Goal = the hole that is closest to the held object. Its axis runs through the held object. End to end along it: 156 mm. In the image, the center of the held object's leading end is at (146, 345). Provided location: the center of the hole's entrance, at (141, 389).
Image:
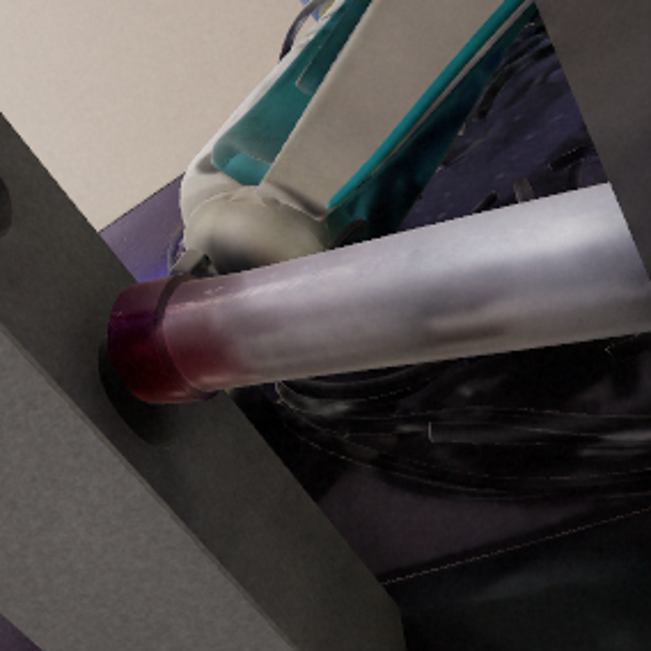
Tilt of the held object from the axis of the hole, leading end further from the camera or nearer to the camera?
further
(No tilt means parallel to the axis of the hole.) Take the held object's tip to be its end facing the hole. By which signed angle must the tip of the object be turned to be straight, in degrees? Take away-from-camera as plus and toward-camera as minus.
-8°
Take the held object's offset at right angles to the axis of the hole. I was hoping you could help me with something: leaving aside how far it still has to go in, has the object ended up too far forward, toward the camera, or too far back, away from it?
forward
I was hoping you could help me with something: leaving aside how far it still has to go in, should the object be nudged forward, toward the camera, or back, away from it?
back
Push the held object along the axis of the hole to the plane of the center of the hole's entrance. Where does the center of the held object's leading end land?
(115, 359)
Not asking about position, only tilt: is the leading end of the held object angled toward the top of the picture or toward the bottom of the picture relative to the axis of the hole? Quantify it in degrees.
14 deg up
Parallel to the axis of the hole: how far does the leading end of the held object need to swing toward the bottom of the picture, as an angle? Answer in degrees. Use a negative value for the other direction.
14
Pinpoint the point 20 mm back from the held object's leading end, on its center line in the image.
(315, 316)
